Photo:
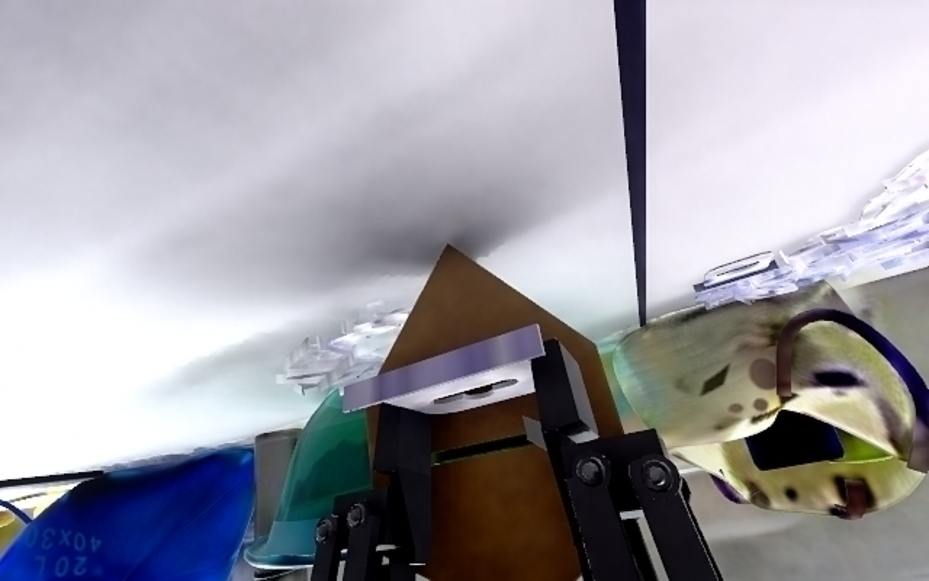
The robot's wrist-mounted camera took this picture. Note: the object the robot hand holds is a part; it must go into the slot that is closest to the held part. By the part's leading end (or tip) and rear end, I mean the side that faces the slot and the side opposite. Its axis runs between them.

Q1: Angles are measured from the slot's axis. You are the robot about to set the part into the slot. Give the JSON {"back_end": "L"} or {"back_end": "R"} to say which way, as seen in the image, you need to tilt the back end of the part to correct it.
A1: {"back_end": "R"}

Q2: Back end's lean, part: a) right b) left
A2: b

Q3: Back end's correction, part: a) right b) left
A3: a

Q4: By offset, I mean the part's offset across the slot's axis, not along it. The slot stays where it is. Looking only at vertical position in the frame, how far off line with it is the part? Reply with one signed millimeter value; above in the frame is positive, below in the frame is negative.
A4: +14.0 mm

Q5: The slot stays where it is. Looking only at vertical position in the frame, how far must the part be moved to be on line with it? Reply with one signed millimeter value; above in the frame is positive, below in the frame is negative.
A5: -14.0 mm

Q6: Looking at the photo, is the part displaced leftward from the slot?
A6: No

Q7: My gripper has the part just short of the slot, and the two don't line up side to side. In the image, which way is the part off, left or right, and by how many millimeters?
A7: Right, 5.7 mm

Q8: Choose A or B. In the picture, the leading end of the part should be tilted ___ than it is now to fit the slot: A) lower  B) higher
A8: B
